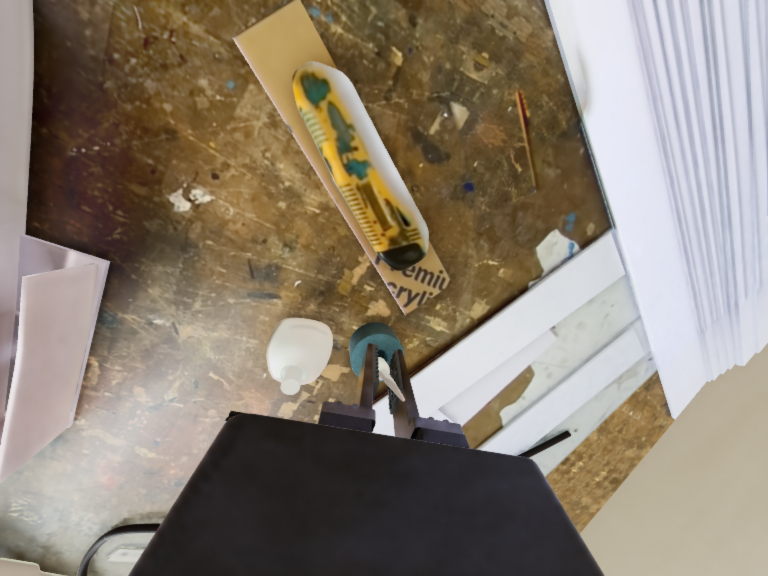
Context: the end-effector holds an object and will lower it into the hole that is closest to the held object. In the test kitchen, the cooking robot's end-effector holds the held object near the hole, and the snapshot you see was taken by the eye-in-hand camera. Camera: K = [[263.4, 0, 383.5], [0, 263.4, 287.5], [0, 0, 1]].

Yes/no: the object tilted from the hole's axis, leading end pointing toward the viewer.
no

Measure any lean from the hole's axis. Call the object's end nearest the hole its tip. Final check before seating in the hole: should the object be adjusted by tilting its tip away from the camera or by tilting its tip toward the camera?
It should be adjusted by tilting its tip 19.5° toward the camera.

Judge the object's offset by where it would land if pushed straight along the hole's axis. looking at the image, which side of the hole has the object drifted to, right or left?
left

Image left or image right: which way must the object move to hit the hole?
Image right

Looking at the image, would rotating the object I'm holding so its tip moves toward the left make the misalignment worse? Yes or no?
Yes

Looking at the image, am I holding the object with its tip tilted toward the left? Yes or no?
Yes
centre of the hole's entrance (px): (378, 358)
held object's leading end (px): (377, 366)
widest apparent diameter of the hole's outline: 21 px
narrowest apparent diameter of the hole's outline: 18 px
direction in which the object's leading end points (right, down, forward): [-0.18, 0.09, 0.98]
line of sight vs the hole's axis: 31.7°
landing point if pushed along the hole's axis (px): (375, 359)
